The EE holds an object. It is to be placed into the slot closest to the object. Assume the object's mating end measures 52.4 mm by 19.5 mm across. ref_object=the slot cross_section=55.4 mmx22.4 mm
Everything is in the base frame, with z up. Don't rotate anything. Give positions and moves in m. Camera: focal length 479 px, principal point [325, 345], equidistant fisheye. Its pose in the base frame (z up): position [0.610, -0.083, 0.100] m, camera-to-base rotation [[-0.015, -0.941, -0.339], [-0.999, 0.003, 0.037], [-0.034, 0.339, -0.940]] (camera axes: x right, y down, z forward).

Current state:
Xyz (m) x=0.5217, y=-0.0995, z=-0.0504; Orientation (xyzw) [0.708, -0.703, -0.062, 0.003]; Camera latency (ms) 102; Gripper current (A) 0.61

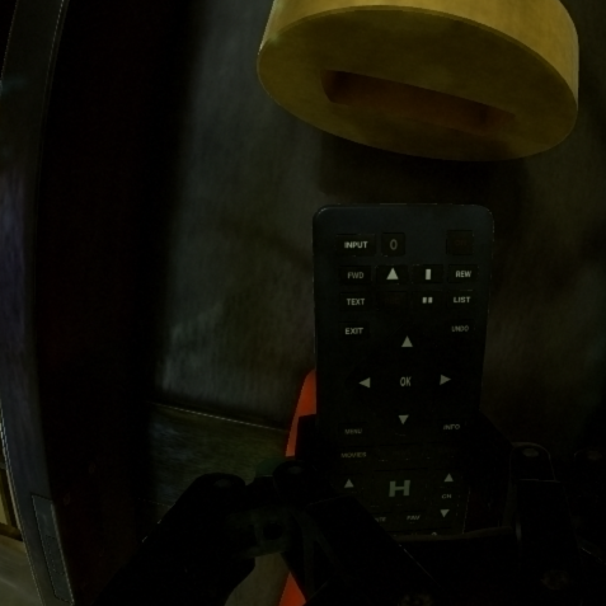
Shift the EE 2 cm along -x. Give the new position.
x=0.5017, y=-0.0995, z=-0.0504
